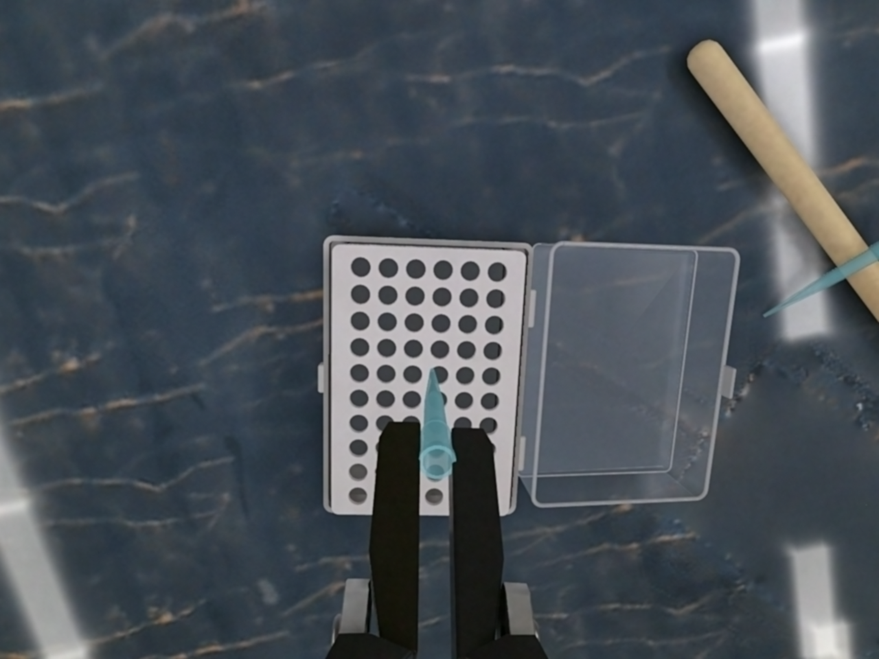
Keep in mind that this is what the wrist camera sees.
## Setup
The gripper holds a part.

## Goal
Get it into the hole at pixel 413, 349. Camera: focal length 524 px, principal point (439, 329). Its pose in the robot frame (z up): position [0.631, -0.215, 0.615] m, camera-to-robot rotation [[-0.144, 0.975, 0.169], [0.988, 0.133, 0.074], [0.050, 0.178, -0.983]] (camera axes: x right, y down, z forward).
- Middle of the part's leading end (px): (432, 370)
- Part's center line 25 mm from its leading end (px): (433, 394)
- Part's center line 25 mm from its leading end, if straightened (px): (434, 389)
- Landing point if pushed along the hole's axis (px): (430, 362)
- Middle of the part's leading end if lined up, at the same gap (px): (413, 355)
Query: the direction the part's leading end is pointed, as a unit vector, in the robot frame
[-0.08, 0.00, -1.00]
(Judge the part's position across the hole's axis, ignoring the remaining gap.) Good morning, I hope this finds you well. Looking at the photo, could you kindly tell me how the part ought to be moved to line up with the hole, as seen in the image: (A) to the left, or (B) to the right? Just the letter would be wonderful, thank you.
A
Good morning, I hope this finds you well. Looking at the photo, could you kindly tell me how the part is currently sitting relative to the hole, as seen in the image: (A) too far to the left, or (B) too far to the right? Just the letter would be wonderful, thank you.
B
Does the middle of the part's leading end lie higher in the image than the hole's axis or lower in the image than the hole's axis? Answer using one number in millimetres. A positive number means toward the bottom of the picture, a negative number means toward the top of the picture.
5.6
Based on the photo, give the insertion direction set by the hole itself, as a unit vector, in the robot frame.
[0.00, 0.00, -1.00]
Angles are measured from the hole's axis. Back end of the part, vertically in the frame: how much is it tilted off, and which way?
5°, down
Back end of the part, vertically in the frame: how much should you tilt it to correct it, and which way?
5°, up
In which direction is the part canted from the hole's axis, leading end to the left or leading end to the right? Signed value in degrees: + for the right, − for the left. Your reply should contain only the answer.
1
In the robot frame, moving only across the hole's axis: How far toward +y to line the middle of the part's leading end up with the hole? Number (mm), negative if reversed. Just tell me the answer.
-7.7
